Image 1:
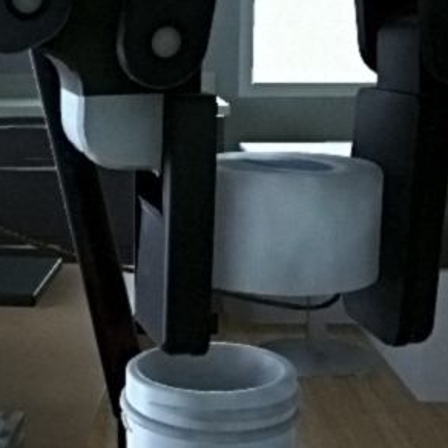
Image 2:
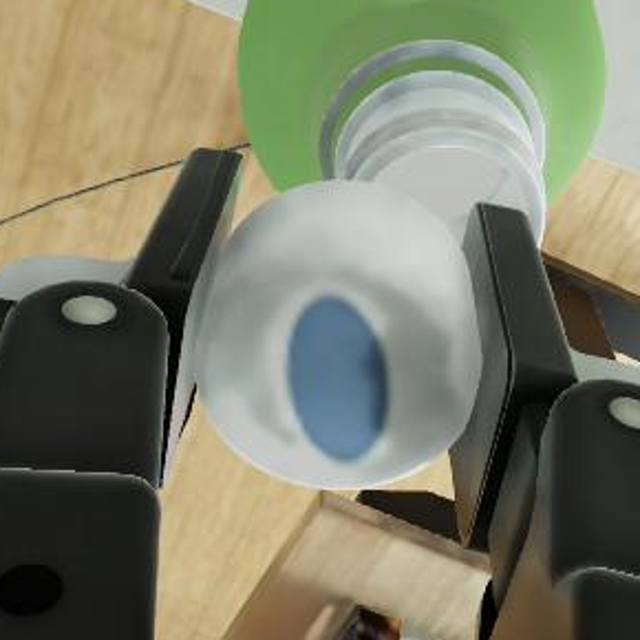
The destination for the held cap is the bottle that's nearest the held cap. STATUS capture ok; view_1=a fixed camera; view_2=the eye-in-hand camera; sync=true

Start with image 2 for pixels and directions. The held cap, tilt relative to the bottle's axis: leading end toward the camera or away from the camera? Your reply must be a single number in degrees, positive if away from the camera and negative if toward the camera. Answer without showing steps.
+1

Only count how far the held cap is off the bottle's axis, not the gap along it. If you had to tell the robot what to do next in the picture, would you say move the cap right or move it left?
I'd say move it right.

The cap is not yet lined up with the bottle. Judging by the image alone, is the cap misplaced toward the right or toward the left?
Toward the left

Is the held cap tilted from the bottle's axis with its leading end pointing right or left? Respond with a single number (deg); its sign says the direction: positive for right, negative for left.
0

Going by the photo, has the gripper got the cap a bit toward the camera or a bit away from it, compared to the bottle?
A bit away from the camera, 1.7 mm.

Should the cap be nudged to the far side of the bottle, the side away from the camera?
No
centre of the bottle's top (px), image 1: (210, 365)
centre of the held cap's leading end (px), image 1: (278, 270)
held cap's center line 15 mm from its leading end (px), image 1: (282, 175)
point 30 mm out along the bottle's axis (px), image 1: (213, 169)
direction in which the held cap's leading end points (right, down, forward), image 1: [0.00, 0.97, 0.23]
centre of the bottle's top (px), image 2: (444, 227)
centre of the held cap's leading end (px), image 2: (342, 297)
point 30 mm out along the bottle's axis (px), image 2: (464, 365)
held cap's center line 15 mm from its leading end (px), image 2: (338, 371)
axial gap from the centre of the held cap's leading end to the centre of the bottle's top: 13.2 mm
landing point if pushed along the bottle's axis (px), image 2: (345, 244)
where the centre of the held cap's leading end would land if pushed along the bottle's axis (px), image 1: (275, 351)

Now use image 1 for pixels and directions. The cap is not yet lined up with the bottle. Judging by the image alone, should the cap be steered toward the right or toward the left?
Toward the left

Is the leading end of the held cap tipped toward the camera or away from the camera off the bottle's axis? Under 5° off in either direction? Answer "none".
none
